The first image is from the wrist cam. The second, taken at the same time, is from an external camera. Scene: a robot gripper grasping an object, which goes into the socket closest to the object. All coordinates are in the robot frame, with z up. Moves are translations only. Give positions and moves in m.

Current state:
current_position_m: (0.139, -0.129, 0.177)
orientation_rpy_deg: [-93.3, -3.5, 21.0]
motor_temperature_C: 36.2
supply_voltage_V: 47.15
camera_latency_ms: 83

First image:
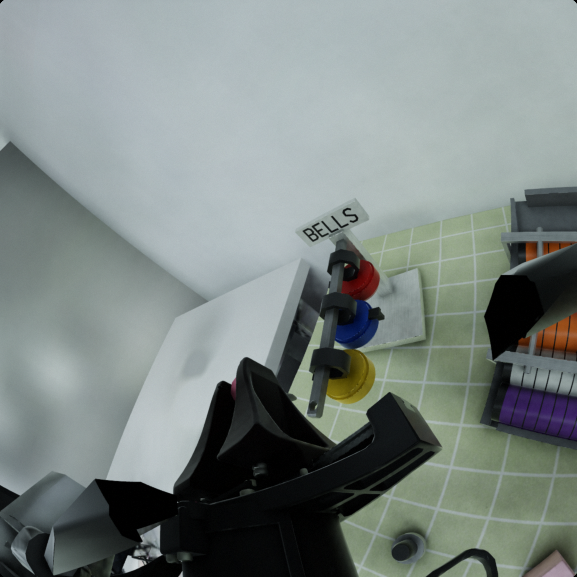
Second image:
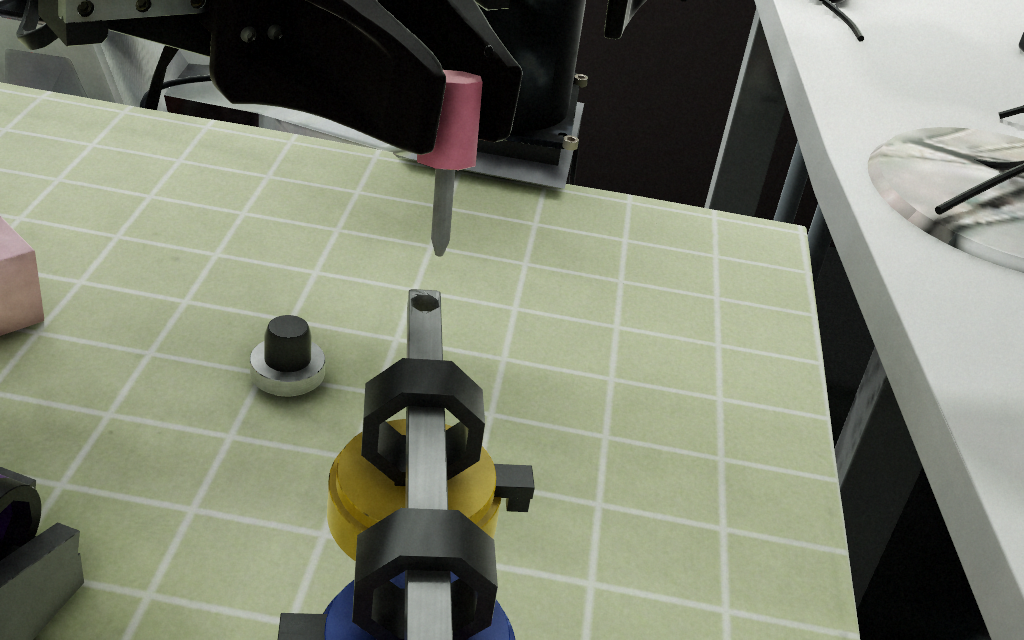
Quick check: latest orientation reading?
[-93.3, -3.5, 21.0]
